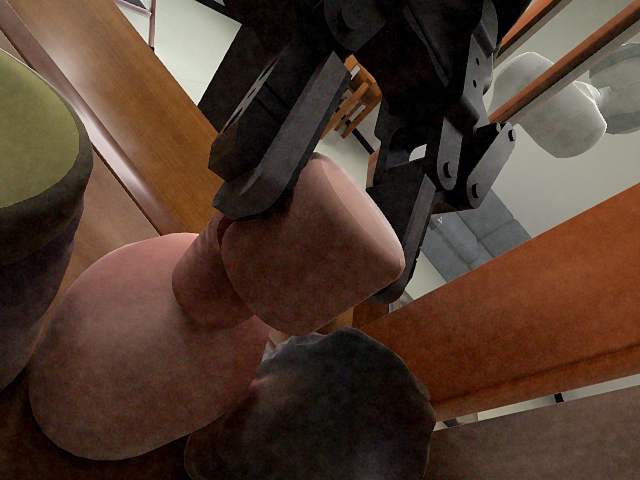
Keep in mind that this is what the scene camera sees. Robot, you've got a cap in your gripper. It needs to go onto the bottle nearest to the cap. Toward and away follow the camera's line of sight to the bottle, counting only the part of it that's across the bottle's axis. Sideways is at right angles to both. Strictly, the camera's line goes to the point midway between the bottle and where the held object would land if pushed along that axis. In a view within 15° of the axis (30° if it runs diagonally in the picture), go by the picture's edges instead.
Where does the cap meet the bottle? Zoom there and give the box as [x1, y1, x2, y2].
[120, 140, 460, 480]
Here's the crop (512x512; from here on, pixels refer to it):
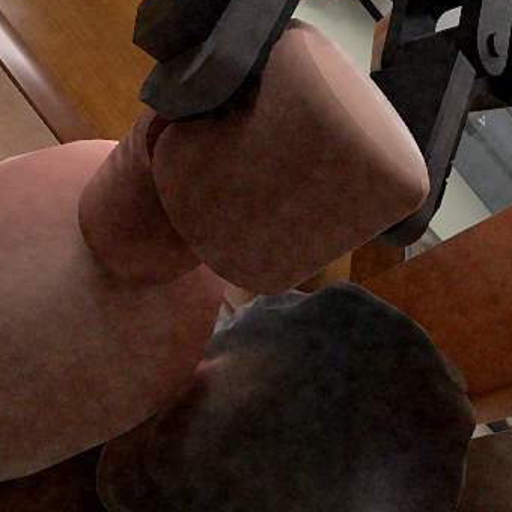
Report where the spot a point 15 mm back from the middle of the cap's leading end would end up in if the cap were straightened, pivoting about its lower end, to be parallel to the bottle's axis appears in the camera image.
x=296, y=152
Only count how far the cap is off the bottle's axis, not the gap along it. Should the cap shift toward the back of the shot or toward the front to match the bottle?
Toward the back
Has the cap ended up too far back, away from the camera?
No
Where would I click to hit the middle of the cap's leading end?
x=239, y=200
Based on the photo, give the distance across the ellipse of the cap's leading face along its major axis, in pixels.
203
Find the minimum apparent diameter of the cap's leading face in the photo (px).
112
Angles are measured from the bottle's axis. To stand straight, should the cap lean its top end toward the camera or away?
toward
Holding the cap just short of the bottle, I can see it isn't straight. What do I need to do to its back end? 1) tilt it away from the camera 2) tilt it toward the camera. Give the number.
2
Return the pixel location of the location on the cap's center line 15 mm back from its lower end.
x=304, y=149
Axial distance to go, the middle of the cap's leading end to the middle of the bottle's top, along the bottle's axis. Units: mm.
5.6 mm
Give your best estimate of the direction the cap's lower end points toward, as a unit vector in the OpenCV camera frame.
[-0.73, 0.57, 0.37]
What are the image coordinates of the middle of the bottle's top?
x=210, y=159
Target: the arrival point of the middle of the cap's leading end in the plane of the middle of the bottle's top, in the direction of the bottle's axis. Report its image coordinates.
x=220, y=215
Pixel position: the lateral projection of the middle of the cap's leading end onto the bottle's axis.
x=227, y=143
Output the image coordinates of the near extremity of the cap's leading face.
x=193, y=252
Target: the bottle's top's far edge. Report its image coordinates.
x=246, y=131
